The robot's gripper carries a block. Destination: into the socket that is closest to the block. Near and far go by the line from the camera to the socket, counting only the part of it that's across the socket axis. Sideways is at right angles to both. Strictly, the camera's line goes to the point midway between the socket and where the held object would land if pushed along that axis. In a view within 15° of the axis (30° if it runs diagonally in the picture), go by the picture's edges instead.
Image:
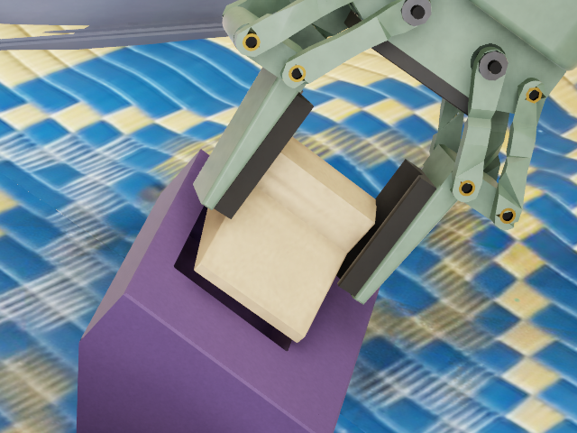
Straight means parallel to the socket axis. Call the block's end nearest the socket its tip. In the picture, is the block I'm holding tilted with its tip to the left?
Yes
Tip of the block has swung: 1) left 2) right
1
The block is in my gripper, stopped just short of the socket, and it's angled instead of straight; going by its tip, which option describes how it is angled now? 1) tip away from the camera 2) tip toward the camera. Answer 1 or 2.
2
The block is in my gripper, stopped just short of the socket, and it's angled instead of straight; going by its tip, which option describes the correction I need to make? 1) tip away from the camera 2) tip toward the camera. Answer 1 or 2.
1
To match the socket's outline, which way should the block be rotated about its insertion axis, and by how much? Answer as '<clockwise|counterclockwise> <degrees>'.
clockwise 8
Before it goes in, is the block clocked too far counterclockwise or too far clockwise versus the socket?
counterclockwise
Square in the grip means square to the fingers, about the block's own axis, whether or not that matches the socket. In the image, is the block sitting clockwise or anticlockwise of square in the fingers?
clockwise
